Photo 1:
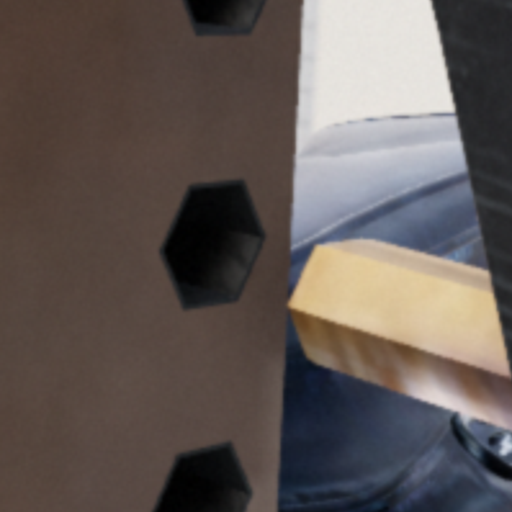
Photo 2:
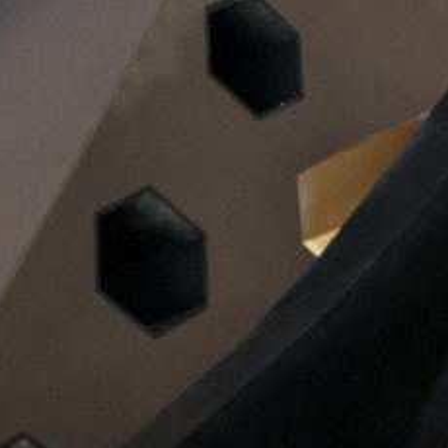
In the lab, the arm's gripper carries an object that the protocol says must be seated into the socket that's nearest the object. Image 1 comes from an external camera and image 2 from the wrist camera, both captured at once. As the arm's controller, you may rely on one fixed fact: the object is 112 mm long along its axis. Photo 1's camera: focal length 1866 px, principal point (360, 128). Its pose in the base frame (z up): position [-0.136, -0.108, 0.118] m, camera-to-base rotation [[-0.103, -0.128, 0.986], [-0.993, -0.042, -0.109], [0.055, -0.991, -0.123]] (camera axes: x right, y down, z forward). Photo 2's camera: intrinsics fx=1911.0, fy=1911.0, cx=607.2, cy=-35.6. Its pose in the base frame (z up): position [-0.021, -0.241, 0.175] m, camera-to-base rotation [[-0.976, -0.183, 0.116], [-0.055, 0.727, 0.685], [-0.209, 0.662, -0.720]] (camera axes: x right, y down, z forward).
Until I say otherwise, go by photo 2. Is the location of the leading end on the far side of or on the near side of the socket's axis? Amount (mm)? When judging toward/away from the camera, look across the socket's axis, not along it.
3 mm to the far side
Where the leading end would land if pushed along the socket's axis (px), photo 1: (181, 259)
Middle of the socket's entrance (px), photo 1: (214, 244)
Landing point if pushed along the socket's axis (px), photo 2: (189, 279)
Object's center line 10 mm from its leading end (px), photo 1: (418, 323)
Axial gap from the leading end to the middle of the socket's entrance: 18 mm
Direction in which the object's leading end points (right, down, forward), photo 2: [-0.77, 0.37, 0.52]
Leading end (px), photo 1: (326, 295)
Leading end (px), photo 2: (336, 221)
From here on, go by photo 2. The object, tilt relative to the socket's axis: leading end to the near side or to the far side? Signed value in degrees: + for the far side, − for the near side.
-2
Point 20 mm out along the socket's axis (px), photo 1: (379, 283)
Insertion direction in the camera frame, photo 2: [-0.77, 0.35, 0.54]
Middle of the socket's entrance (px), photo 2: (152, 261)
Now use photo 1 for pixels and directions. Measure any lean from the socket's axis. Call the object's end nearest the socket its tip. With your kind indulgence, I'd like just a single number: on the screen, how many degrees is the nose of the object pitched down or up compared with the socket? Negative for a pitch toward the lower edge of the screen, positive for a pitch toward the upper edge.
+2°
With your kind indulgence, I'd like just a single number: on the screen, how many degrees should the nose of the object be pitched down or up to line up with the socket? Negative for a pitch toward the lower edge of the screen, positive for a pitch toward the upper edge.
-2°
